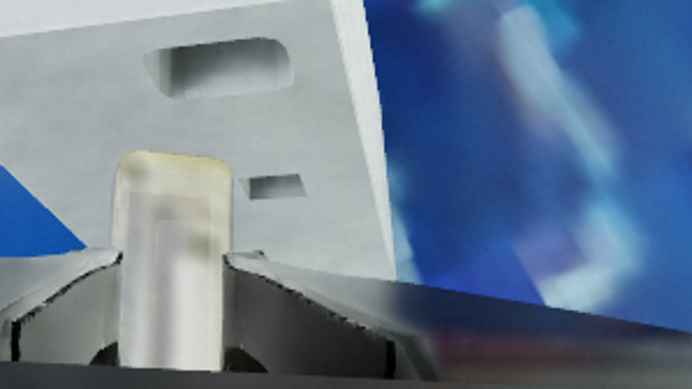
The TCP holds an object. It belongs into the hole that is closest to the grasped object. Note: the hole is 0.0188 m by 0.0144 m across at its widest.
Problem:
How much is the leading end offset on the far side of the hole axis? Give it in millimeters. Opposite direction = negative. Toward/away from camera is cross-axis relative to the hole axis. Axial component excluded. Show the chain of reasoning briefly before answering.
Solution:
Leading end at [172, 161], hole at [219, 70]
Gap along the axis ≈ 12.4 mm
Pushed straight in, it lands at [174, 75]
Its miss has a component of 6.1 px farther from the camera
Scale that way ≈ 3.64 px/mm
Offset = 6.1 / 3.64 = 1.7 mm
So: 1.7
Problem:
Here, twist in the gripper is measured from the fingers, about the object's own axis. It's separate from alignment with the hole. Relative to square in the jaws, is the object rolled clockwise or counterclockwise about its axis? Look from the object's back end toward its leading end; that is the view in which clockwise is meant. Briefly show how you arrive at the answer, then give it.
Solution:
Across its leading end, its midline runs from [118, 155] to [225, 166]
Square in the fingers, that would run from [117, 158] to [227, 163]
So it's rolled about 9° clockwise
So: Clockwise
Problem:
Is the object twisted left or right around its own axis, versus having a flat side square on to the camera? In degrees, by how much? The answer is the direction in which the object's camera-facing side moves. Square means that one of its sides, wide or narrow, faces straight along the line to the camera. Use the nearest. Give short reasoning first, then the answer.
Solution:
Across its leading end, its midline runs from [118, 155] to [225, 166]
Square to the camera, that would run from [117, 159] to [227, 163]
So it's rolled about 10° right
So: Right, 10°
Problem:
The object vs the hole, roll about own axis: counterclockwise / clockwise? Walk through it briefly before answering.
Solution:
Across its leading end, its midline runs from [118, 155] to [225, 166]
Matched to the hole, that would run from [120, 164] to [226, 158]
So it's rolled about 26° clockwise
So: Clockwise
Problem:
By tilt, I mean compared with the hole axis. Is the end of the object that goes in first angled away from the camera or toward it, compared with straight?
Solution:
toward
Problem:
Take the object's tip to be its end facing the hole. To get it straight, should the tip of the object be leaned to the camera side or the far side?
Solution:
Lean it 4° to the far side.
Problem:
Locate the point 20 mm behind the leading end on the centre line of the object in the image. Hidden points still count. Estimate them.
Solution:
[167, 320]
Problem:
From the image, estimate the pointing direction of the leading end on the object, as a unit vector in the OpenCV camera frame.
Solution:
[0.05, -0.91, 0.42]
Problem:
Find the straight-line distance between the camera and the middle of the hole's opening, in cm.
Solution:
12.4 cm
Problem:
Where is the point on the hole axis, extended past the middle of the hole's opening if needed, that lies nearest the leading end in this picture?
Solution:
[219, 156]
